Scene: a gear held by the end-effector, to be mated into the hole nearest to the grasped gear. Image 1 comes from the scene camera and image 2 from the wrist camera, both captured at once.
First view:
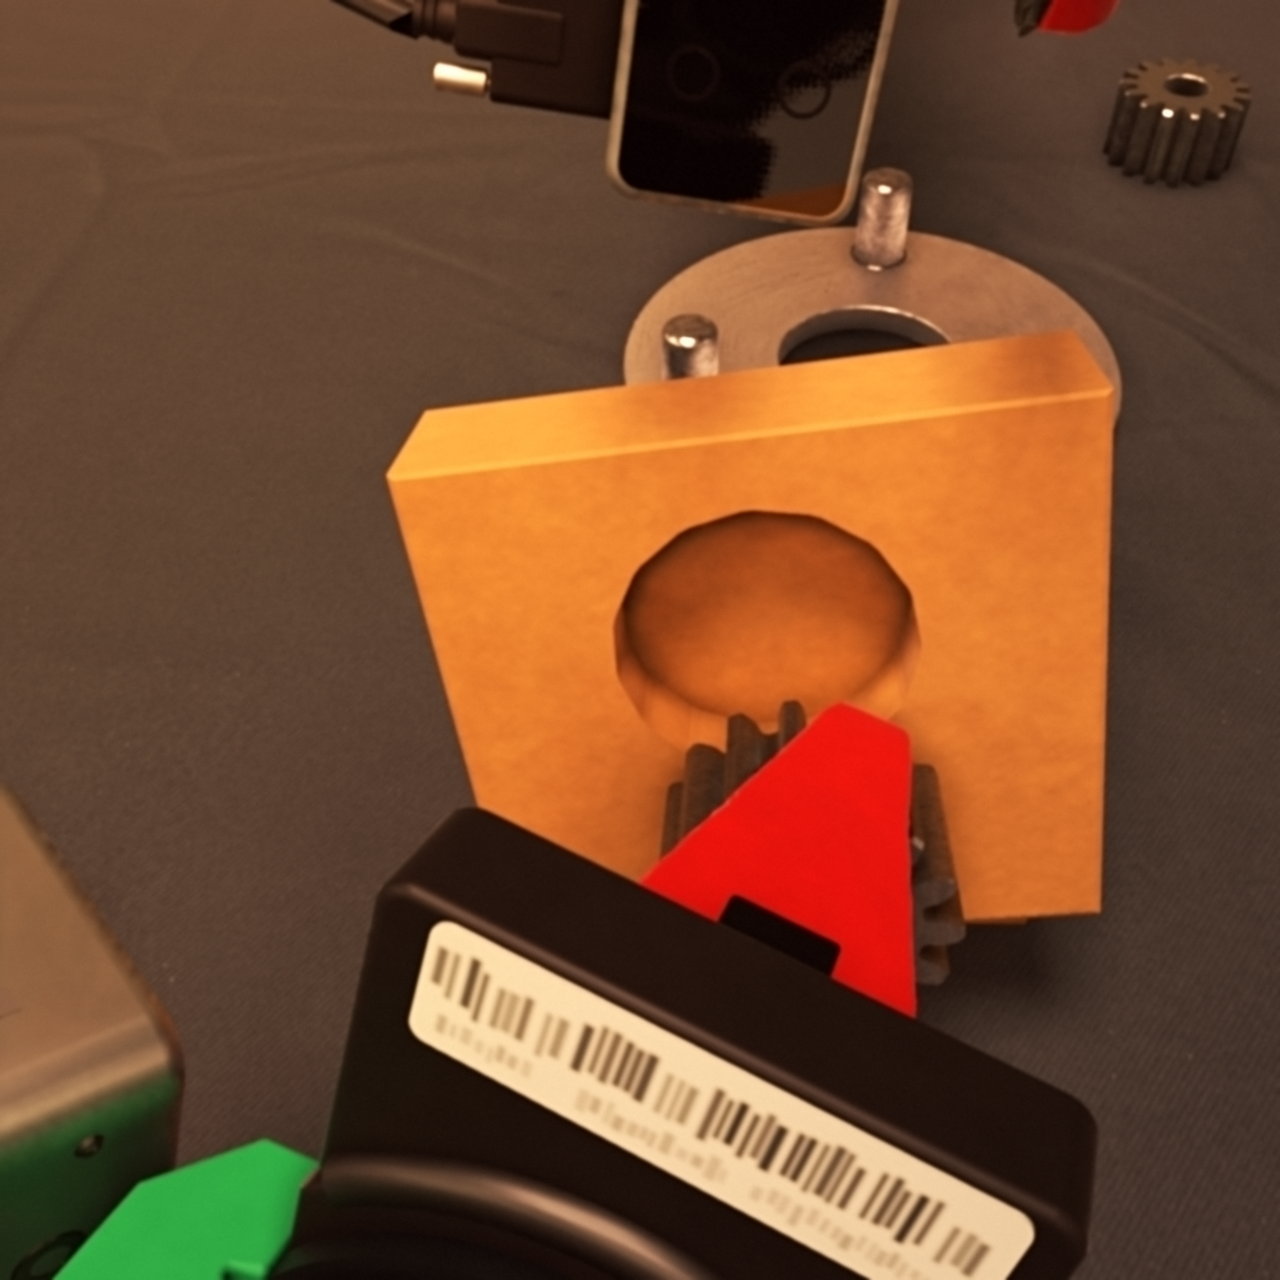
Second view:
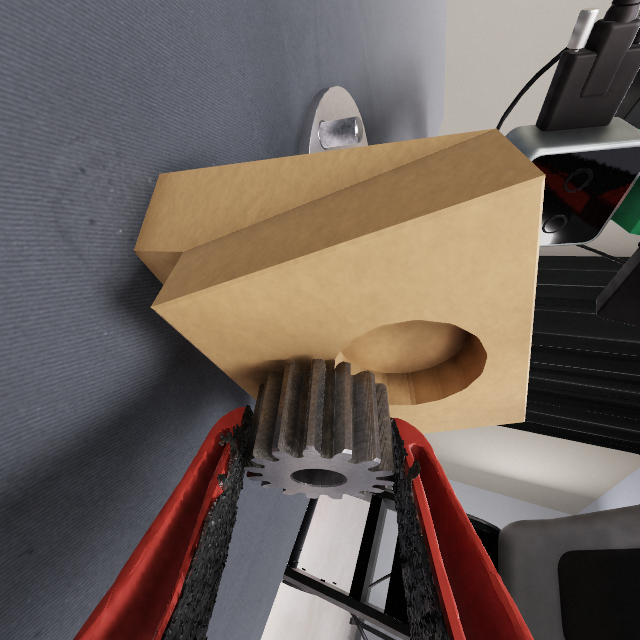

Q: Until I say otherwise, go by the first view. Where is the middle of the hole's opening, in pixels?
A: [765, 649]

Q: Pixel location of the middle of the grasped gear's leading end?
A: [803, 812]

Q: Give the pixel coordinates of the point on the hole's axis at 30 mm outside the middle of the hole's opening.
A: [766, 775]

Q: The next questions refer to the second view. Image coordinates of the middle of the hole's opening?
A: [407, 370]

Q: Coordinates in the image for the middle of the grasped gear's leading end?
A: [323, 395]

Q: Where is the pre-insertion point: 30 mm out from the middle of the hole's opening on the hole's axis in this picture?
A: [424, 477]

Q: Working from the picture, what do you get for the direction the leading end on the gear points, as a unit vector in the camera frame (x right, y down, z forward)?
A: [0.06, -0.72, 0.69]

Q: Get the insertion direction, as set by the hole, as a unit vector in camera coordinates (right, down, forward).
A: [0.05, -0.73, 0.68]

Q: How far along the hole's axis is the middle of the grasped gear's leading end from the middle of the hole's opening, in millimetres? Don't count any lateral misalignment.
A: 2.1 mm

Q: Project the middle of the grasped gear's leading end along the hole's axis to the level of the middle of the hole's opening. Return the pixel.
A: [323, 390]

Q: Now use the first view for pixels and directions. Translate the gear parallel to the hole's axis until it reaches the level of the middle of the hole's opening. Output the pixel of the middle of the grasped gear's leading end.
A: [803, 804]

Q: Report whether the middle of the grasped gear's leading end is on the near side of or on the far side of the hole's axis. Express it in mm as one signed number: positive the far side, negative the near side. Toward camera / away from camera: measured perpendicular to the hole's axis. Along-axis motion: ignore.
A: 28.0

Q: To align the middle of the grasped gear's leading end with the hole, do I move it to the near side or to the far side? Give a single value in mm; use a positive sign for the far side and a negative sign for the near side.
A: -28.0

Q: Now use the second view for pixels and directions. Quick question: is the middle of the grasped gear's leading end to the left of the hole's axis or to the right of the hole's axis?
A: left

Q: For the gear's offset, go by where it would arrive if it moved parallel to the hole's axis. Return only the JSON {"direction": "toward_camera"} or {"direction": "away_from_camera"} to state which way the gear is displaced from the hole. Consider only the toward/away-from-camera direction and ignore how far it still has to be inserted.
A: {"direction": "away_from_camera"}
